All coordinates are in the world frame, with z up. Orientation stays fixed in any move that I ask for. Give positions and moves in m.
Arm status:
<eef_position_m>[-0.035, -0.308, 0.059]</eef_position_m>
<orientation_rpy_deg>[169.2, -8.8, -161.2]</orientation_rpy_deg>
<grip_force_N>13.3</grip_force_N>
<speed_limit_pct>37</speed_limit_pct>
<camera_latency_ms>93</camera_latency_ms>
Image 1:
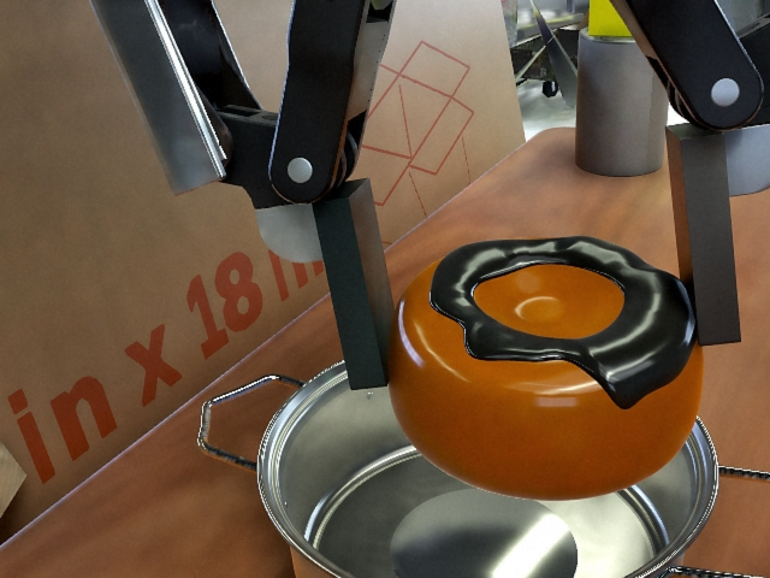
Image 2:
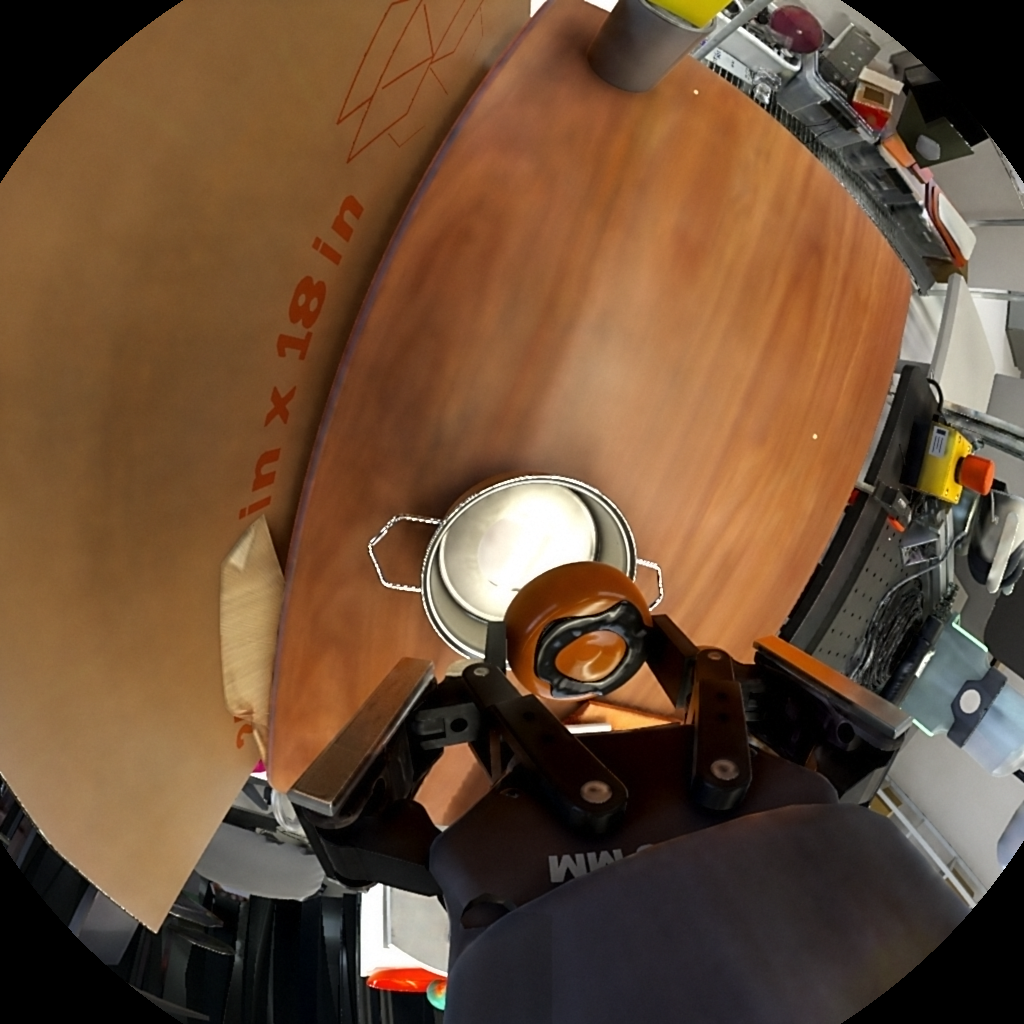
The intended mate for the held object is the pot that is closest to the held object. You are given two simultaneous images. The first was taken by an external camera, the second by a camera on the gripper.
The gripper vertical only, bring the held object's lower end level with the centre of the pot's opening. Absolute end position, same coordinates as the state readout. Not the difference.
[-0.035, -0.308, 0.043]

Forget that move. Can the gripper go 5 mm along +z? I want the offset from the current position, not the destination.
[0.000, 0.000, 0.005]
